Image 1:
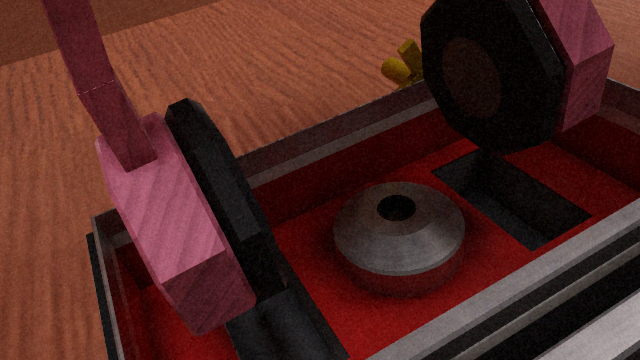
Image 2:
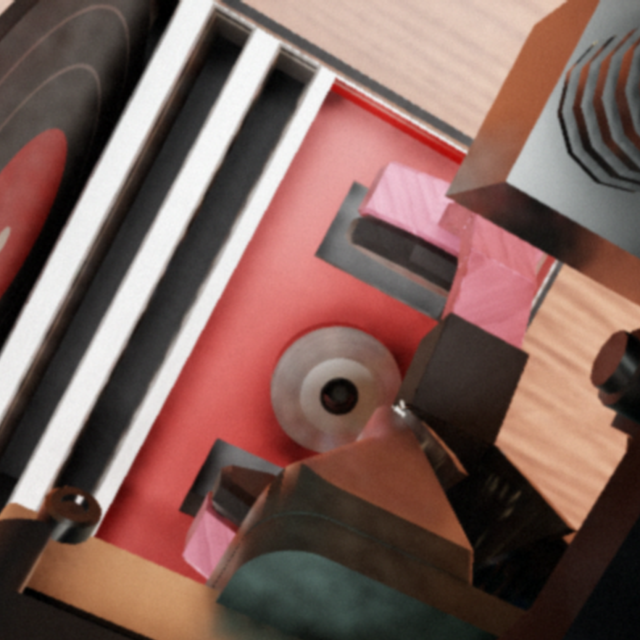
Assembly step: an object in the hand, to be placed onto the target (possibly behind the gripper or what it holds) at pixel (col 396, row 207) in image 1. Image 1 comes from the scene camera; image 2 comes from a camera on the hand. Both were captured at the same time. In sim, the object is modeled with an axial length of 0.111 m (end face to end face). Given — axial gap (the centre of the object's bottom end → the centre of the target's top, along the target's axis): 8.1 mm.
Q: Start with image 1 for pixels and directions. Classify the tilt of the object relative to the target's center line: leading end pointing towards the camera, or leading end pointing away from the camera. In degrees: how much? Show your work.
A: Leading end at [374, 196]
50 mm back along its center line: [345, 22]
If it were straight, that would be at [355, 14]
The difference has a component of 6.2 px towards the camera
At about 1.89 px/mm, that's 6.2 / 1.89 = 3.3 mm
Its back end leans asin(3.3 / 50) = 4° that way, so its leading end points away from the camera
Answer: away, 4 deg
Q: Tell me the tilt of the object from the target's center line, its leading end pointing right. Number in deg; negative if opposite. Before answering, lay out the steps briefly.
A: Leading end at [374, 196]
50 mm back along its center line: [345, 22]
If it were straight, that would be at [355, 14]
The difference has a component of 10.1 px left
At about 4.97 px/mm, that's 10.1 / 4.97 = 2.0 mm
Its back end leans asin(2.0 / 50) = 2° that way, so its leading end points right
Answer: 2
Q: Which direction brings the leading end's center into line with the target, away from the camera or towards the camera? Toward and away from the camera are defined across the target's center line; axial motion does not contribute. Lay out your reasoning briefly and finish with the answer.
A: Image 1: leading end at [374, 196], target at [396, 207]
Image 2: leading end at [353, 382], target at [339, 396]
Let g be the gap along the axis, d the offset away from image 1's camera, and s the offset to the right in image 1
s ≈ -5.8 mm
In image 1 it looks 3.4 mm out along the axis: 0.73 g + 0.69 d + 0.02 s = 3.4
In image 2 it looks -2.2 mm out along the axis: 0.25 g + 0.95 d + 0.17 s = -2.2
Solving: g = 8.0 mm, d = -3.4 mm
Answer: away
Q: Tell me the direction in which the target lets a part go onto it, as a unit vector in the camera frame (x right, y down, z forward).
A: [0.15, 0.76, 0.63]
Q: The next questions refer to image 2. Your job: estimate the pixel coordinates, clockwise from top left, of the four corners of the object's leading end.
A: [411, 189], [478, 226], [296, 571], [226, 539]
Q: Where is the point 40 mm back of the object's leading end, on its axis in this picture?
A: [371, 405]
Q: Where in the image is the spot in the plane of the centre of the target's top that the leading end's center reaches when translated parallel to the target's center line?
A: [350, 375]
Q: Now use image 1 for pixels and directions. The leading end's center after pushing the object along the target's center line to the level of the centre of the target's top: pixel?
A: [376, 217]
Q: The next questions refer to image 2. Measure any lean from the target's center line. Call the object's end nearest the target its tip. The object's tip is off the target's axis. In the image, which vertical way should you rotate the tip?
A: Up
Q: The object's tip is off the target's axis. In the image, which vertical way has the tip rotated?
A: Down
